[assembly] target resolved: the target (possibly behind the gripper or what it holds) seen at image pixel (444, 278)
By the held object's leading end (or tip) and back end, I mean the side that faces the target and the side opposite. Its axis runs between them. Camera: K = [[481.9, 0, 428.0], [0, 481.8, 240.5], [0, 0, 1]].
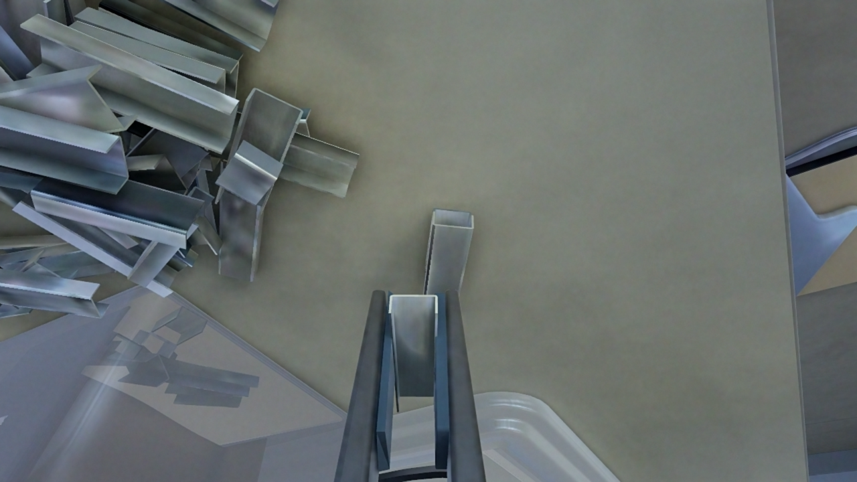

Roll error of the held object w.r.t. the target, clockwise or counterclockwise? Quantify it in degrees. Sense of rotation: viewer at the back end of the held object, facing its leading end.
counterclockwise, 5°
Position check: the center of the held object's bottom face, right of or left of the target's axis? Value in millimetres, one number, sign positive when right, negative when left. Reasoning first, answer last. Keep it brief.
Leading end at (415, 350), target at (444, 278)
Gap along the axis ≈ 27.7 mm
Pushed straight on, it lands at (421, 279)
Its miss has a component of 22.8 px left
Scale that way ≈ 2.94 px/mm
Offset = 22.8 / 2.94 = 7.8 mm
So: -7.8
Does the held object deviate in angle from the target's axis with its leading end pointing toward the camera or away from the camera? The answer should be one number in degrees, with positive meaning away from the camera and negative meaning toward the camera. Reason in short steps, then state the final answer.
If it were straight, the held object would be seen about 59° from end-on
It's seen about 55° from end-on
Its back end leans 59 - 55 = 4° toward the camera, so its leading end points away from the camera
So: 4
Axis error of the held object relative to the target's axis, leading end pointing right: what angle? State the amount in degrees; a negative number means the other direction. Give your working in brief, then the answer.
Leading end at (415, 350)
10 mm back along its center line: (414, 380)
If it were straight, that would be at (412, 381)
The difference has a component of 1.8 px right
At about 3.49 px/mm, that's 1.8 / 3.49 = 0.5 mm
Its back end leans asin(0.5 / 10) = 3° that way, so its leading end points left
So: -3
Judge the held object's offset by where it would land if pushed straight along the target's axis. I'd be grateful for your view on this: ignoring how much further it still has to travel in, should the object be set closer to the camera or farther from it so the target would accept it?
closer
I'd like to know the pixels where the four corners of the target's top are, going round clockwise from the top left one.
(431, 224), (474, 228), (454, 321), (420, 318)
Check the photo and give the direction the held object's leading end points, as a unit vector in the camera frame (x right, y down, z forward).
[0.00, -0.67, 0.74]
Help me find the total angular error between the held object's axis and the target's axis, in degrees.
5°
